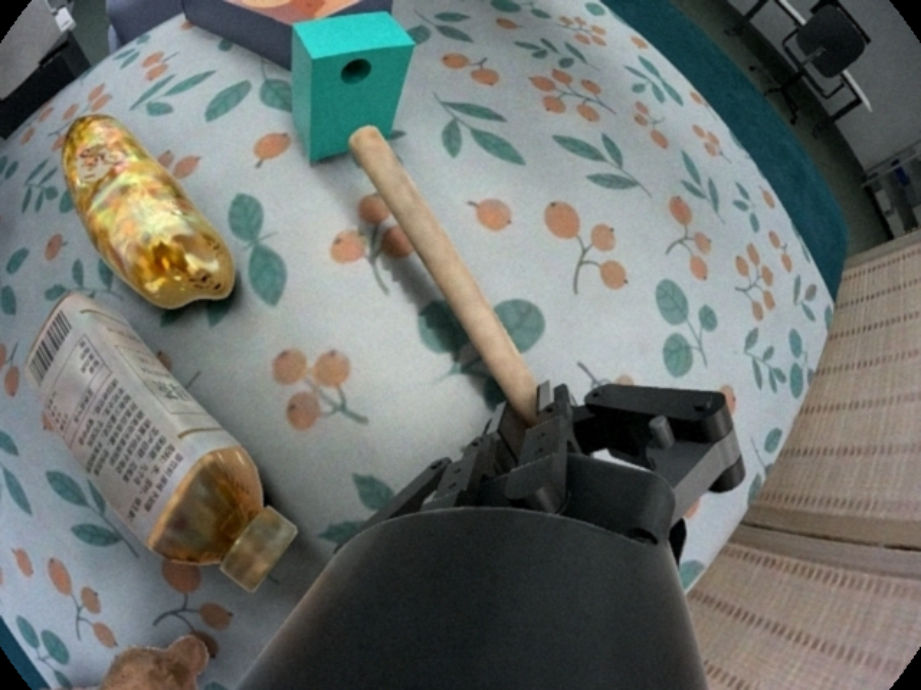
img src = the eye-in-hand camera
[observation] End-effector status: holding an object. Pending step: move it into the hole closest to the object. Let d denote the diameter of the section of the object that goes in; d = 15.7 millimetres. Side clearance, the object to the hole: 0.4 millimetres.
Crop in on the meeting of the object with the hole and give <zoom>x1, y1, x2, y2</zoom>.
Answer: <zoom>200, 0, 450, 250</zoom>
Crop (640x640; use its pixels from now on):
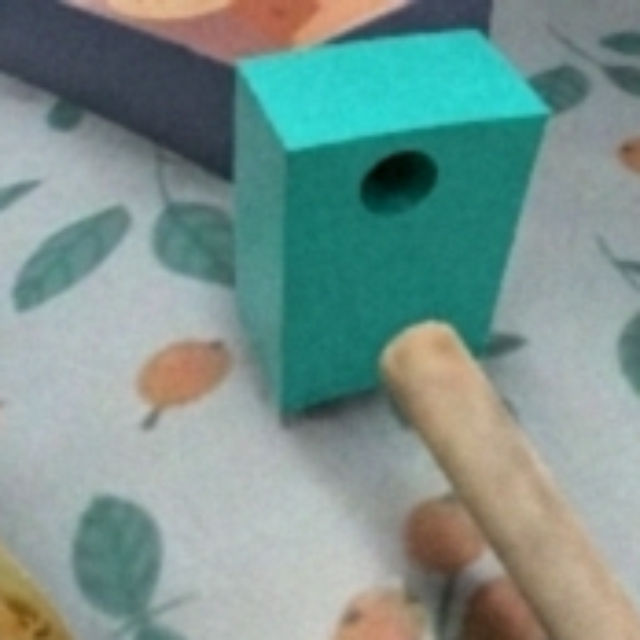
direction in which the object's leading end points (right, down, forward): [-0.53, -0.83, -0.17]
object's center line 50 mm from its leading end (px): [546, 552]
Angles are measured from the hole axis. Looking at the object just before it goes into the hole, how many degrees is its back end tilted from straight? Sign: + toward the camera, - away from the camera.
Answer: -14°
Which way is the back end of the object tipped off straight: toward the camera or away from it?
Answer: The back end is tipped away from the camera.
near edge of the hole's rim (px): [384, 158]
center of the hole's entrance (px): [398, 183]
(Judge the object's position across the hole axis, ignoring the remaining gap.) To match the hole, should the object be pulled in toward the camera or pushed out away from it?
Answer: Pulled in
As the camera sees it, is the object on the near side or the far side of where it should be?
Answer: the far side
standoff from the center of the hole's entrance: 35 mm
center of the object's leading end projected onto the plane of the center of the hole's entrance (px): [345, 231]
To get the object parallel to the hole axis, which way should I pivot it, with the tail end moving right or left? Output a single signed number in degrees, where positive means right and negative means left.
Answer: -2
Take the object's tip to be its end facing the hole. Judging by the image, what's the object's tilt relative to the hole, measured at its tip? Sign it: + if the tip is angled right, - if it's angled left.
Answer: -2°
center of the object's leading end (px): [407, 337]
